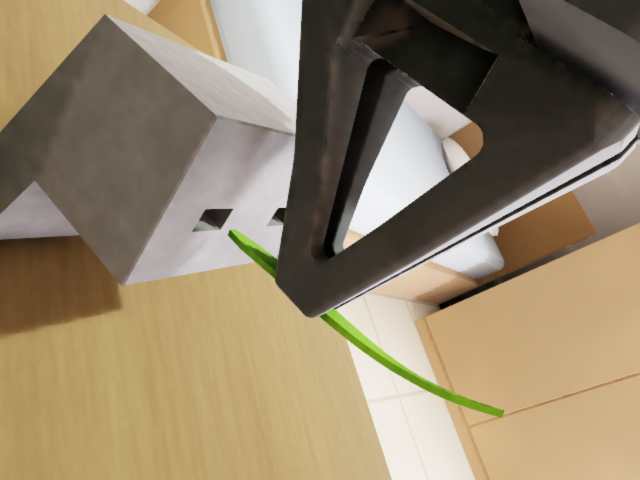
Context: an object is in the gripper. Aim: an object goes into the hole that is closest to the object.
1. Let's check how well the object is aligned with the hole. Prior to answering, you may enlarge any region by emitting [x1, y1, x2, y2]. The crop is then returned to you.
[170, 200, 290, 320]
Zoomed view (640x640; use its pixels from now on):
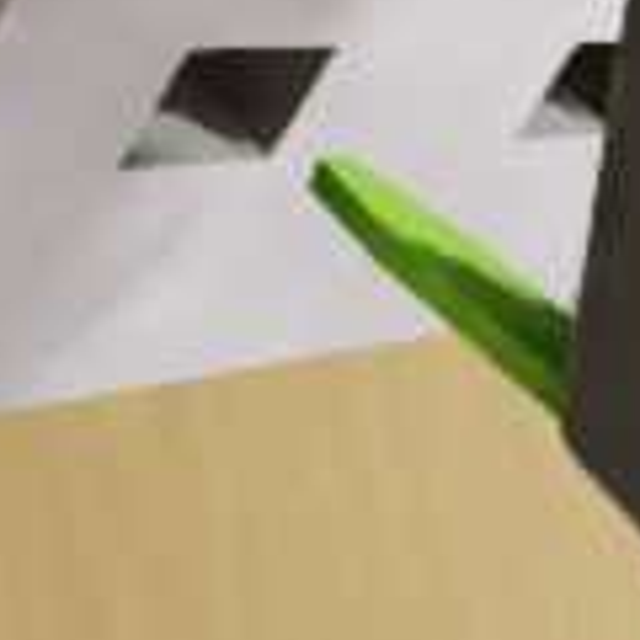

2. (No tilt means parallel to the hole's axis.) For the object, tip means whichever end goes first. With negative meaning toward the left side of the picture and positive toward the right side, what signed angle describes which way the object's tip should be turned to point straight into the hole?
+5.7°

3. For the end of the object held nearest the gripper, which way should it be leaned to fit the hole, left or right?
left

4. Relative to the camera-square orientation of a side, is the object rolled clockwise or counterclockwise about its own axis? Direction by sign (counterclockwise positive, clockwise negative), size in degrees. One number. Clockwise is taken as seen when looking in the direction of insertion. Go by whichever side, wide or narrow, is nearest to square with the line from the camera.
28.3

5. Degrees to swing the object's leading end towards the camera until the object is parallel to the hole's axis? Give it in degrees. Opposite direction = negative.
4.2

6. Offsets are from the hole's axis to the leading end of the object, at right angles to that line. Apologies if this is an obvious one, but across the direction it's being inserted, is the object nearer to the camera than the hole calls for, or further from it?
further

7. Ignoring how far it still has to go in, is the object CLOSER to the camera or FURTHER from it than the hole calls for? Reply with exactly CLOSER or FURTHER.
FURTHER

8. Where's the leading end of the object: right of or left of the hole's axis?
Right

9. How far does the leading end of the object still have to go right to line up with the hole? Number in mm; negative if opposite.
-1

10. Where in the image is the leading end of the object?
[325, 170]

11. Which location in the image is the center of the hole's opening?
[231, 106]

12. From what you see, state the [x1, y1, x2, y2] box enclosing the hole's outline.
[117, 46, 338, 170]

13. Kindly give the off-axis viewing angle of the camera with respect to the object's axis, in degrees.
59.0°

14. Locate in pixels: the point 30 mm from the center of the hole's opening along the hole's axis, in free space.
[619, 505]

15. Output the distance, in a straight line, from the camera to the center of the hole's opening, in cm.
13.6 cm

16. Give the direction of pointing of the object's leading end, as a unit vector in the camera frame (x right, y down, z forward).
[-0.74, -0.55, 0.38]

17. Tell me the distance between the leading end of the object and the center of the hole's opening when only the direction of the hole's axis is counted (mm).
4 mm

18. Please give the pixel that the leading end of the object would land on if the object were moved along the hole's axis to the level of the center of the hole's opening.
[281, 126]

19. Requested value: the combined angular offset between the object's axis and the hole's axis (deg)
7.0°
